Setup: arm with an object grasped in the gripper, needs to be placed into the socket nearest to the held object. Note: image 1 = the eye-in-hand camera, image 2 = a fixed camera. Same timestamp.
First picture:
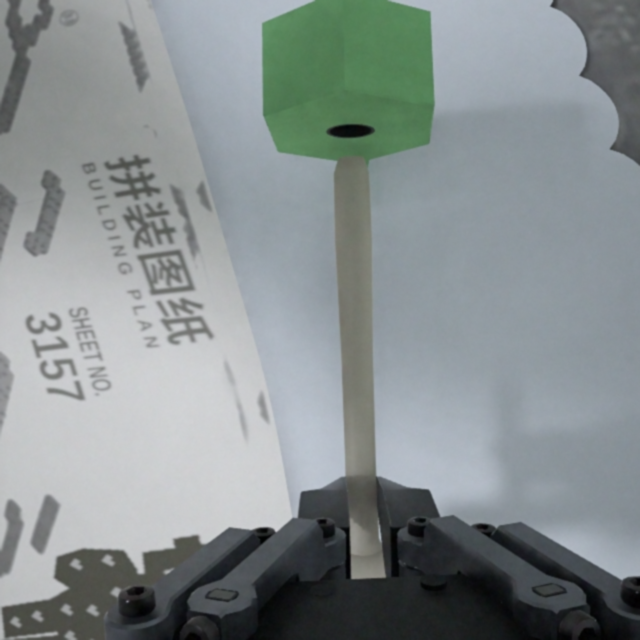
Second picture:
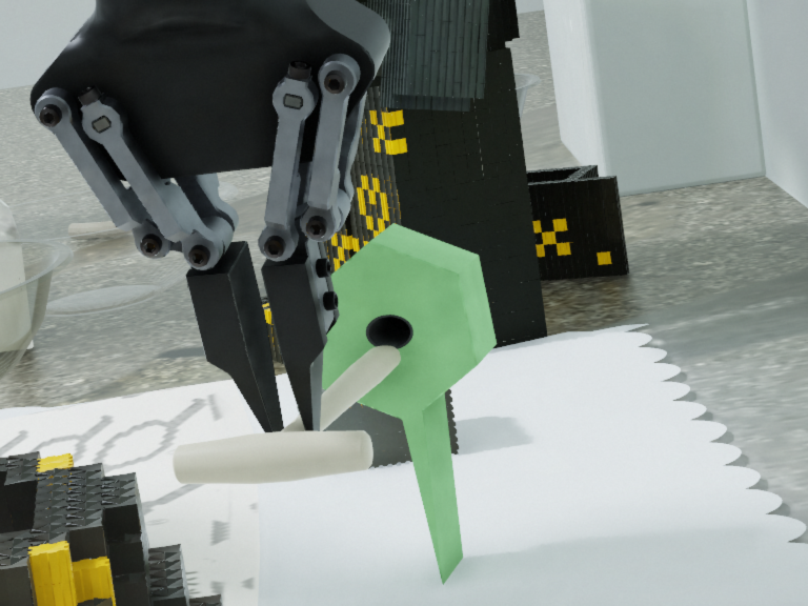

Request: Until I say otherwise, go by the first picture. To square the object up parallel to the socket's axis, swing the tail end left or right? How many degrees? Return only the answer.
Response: 0°
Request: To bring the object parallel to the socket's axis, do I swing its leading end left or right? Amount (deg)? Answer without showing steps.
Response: 0°
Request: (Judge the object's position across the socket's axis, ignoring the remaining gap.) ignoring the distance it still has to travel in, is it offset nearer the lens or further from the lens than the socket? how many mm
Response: further from the lens, 5.7 mm
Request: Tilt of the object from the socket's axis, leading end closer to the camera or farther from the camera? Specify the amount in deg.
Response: Farther, 1°
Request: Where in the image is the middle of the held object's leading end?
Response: (350, 156)
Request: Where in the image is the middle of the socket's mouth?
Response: (350, 131)
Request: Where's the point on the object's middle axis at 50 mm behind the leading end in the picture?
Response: (355, 307)
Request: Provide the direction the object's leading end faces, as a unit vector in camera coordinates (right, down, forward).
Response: [-0.02, -0.99, 0.16]
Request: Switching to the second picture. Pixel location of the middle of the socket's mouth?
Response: (389, 332)
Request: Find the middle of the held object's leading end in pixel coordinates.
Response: (387, 354)
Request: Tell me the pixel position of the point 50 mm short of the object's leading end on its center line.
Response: (347, 390)
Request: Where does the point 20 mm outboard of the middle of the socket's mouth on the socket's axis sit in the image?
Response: (374, 346)
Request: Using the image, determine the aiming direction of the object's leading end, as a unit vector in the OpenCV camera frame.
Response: [0.23, -0.20, 0.95]
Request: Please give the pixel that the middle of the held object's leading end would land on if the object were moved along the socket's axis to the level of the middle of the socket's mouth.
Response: (392, 349)
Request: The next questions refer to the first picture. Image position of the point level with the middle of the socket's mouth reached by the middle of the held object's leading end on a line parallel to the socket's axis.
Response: (350, 138)
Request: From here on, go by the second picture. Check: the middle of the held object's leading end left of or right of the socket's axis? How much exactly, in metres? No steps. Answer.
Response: Right, 0.0008 m
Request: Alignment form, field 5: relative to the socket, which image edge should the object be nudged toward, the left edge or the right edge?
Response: Left edge
